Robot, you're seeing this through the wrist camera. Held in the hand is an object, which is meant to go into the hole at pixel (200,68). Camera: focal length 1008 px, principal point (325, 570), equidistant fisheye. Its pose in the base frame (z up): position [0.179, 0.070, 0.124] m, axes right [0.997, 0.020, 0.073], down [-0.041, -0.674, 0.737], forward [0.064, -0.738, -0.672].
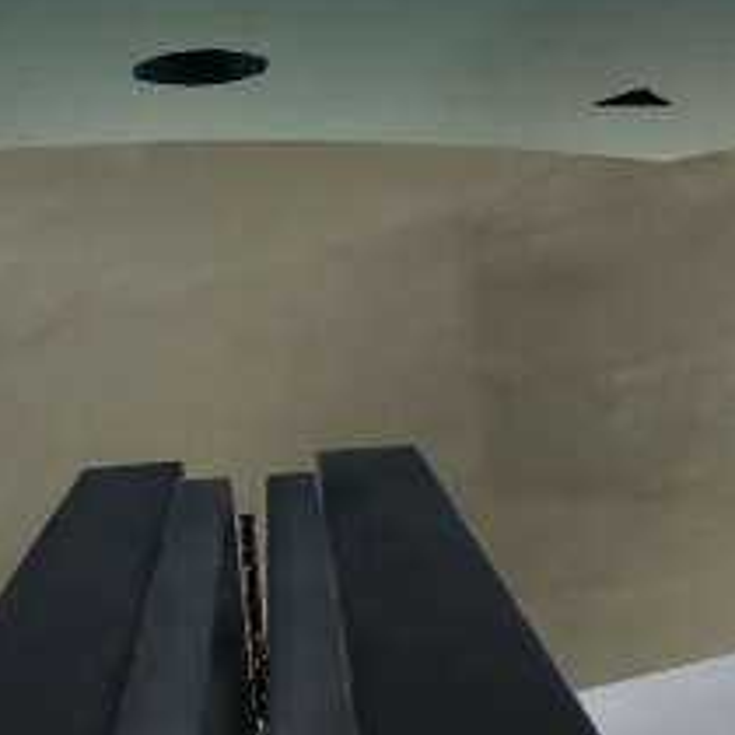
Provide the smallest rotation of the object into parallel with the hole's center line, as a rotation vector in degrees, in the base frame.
[3, 0, 0]
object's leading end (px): (247, 512)
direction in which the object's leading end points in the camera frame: [-0.07, -0.98, -0.18]
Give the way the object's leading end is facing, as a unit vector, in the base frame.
[-0.04, 0.79, -0.61]
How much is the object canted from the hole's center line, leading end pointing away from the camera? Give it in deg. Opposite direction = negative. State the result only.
+2.9
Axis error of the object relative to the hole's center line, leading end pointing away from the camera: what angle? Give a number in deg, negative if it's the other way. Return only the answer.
+2.9
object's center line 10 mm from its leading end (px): (258, 658)
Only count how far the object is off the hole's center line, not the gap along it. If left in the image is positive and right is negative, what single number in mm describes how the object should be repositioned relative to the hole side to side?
+1.0 mm
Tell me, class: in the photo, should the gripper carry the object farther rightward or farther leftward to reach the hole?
It should carry it farther leftward.
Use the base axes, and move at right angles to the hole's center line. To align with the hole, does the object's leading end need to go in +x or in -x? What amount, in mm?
-x, 0.7 mm
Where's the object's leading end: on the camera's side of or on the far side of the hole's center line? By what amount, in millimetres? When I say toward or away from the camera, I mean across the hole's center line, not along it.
far side, 11.8 mm
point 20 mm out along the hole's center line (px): (224, 435)
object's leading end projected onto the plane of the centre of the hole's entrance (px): (220, 115)
